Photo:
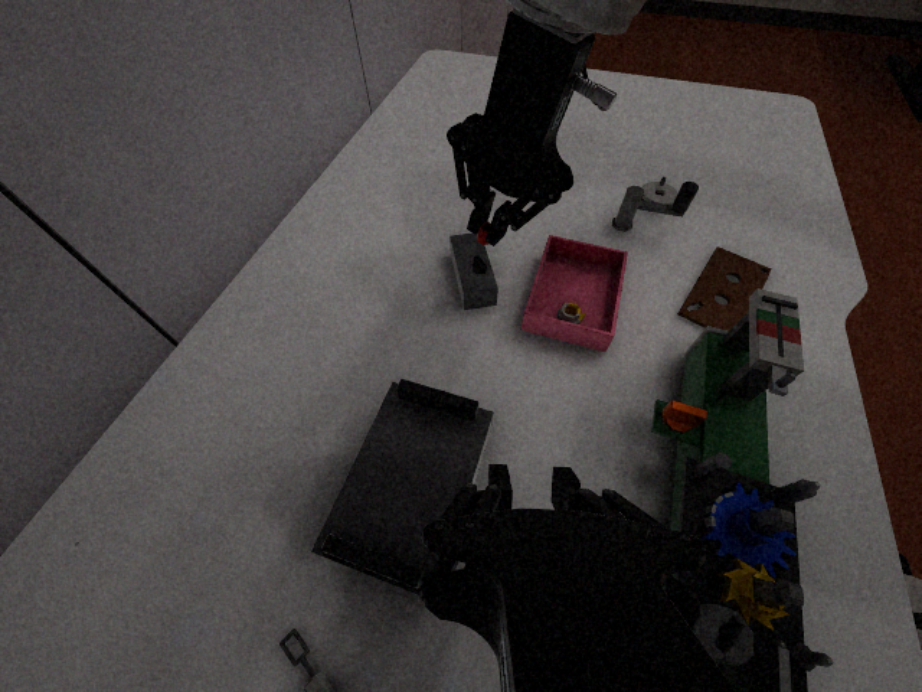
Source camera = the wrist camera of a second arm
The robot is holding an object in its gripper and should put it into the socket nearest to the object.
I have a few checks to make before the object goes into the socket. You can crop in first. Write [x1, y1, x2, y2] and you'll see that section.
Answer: [410, 170, 560, 320]
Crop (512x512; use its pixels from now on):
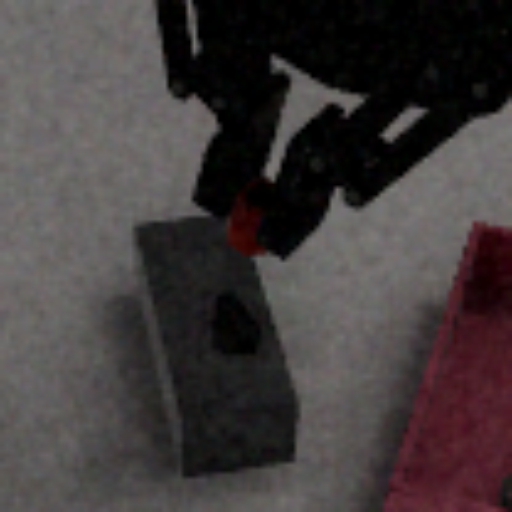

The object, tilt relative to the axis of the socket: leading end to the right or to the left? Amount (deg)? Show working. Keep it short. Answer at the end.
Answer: Leading end at (246, 221)
10 mm back along its center line: (254, 193)
If it were straight, that would be at (248, 189)
The difference has a component of 6.1 px to the right
At about 4.14 px/mm, that's 6.1 / 4.14 = 1.5 mm
Its top leans asin(1.5 / 10) = 9° that way, so its leading end points to the left
Answer: left, 9°

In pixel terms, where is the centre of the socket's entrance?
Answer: (233, 323)

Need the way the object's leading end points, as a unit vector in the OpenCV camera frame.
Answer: [-0.13, 0.44, 0.89]

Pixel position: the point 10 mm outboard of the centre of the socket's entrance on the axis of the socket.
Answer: (234, 296)

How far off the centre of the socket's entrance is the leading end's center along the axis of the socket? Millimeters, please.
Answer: 33.2 mm

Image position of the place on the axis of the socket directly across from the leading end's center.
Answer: (236, 227)

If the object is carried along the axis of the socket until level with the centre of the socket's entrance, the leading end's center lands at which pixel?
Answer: (242, 317)
